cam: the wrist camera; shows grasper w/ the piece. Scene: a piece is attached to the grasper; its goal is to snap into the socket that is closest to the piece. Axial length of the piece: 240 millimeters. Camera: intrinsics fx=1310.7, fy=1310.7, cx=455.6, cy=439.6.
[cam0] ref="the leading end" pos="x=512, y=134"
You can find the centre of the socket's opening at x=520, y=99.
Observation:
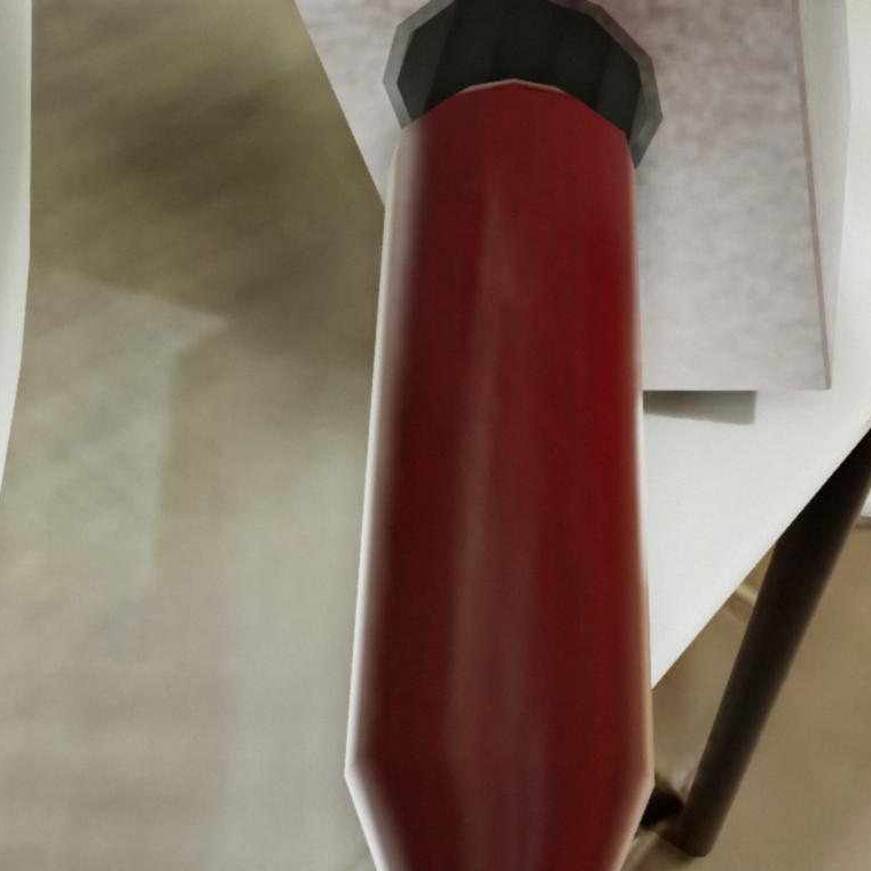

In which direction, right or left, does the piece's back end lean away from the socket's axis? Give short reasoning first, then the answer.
Leading end at x=512, y=134
50 mm back along its center line: x=500, y=707
If it were straight, that would be at x=370, y=660
The difference has a component of 141.4 px right
At about 14.81 px/mm, that's 141.4 / 14.81 = 9.5 mm
Its back end leans asin(9.5 / 50) = 11° that way, so its leading end points left
Answer: right
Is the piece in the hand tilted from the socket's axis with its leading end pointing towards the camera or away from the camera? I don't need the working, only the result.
towards
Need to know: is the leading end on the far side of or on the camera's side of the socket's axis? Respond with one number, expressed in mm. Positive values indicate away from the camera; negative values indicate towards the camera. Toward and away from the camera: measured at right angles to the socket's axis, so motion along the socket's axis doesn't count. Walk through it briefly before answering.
Leading end at x=512, y=134, socket at x=520, y=99
Gap along the axis ≈ 1.6 mm
Pushed straight in, it lands at x=515, y=121
Its miss has a component of 22.9 px away from the camera
Scale that way ≈ 8.77 px/mm
Offset = 22.9 / 8.77 = 2.6 mm
Answer: 2.6
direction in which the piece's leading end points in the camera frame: [0.04, -0.90, 0.44]
